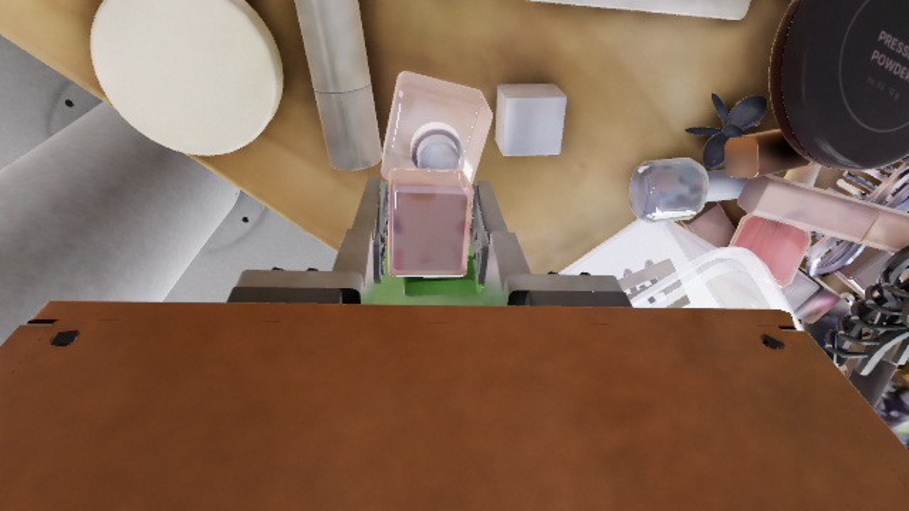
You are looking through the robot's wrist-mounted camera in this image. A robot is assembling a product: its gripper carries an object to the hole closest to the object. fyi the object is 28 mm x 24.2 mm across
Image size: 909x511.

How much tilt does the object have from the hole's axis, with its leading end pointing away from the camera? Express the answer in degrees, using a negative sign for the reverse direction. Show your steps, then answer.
Leading end at (425, 263)
30 mm back along its center line: (429, 185)
If it were straight, that would be at (423, 189)
The difference has a component of 4.7 px away from the camera
At about 1.22 px/mm, that's 4.7 / 1.22 = 3.9 mm
Its back end leans asin(3.9 / 30) = 7° that way, so its leading end points towards the camera
=> -7

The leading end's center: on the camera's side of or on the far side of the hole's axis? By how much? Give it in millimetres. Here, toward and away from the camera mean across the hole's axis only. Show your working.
Leading end at (425, 263), hole at (441, 274)
Gap along the axis ≈ 10.8 mm
Pushed straight in, it lands at (426, 286)
Its miss has a component of 11.8 px towards the camera
Scale that way ≈ 1.47 px/mm
Offset = 11.8 / 1.47 = 8.0 mm
=> Camera's side, 8.0 mm

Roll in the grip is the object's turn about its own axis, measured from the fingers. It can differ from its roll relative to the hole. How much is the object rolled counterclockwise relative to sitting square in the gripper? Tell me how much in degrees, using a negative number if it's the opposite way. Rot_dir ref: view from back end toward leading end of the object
3

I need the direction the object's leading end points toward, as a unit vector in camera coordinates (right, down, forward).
[-0.07, 0.91, 0.42]

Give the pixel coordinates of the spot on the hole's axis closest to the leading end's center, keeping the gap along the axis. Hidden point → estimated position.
(441, 251)
